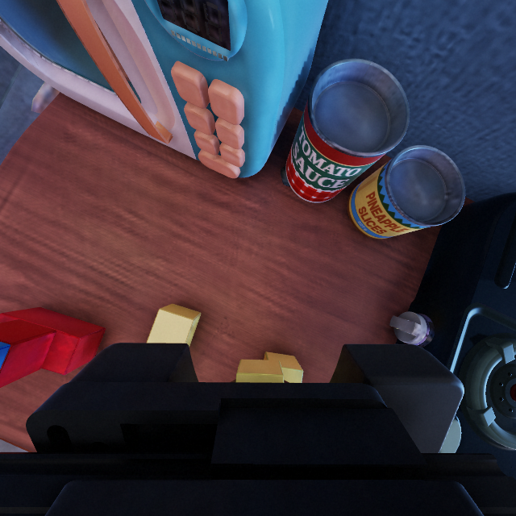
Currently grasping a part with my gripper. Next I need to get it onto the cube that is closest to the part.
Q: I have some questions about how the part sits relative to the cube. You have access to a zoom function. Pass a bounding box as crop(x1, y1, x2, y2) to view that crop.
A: crop(210, 320, 350, 460)
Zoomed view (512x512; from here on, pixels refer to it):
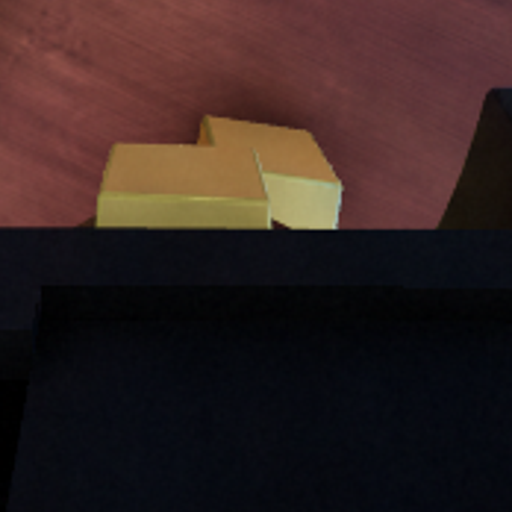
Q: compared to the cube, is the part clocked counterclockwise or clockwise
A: counterclockwise
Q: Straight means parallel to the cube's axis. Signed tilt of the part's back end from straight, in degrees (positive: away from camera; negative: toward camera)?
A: -7.4°
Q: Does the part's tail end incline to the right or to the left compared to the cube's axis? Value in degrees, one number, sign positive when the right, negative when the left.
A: -2.3
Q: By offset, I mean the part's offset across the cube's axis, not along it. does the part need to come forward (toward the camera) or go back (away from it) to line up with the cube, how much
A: back, 15.2 mm
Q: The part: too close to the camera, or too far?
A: Too close
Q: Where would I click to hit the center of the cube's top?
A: (269, 244)
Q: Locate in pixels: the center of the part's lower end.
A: (180, 219)
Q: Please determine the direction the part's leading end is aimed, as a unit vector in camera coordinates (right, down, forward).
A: [0.00, 0.19, 0.98]
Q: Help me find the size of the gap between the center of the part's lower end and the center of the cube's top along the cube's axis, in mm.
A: 8.3 mm
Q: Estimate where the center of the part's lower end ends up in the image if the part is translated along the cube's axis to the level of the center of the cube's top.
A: (177, 198)
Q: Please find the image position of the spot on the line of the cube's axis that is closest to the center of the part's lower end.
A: (278, 266)
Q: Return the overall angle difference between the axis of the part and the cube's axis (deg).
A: 7.7 degrees
